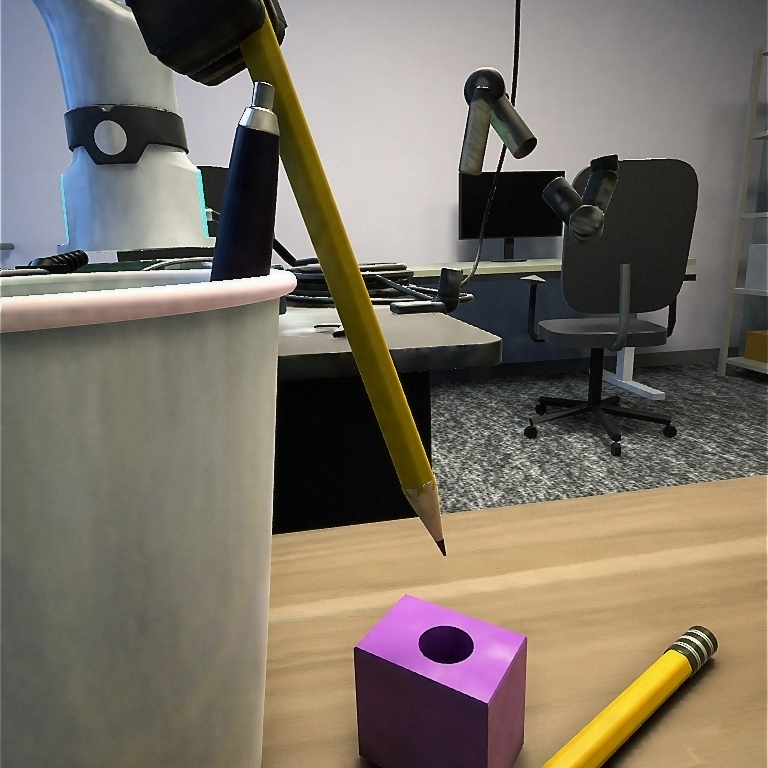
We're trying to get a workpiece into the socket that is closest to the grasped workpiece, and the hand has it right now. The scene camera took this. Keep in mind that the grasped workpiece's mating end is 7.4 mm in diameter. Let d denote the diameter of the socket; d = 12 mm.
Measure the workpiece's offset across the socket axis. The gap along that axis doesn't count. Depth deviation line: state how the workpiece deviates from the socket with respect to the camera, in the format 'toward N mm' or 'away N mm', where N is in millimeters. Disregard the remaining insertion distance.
away 2.8 mm

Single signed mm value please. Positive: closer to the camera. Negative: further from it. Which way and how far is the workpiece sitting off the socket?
-2.8

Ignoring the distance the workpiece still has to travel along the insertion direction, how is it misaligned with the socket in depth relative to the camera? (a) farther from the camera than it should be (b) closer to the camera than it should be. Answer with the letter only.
a

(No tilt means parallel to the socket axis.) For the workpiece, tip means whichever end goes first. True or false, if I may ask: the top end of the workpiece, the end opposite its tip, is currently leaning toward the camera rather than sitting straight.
False

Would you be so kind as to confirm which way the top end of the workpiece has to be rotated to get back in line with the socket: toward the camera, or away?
Toward

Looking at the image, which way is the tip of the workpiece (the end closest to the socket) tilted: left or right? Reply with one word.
right
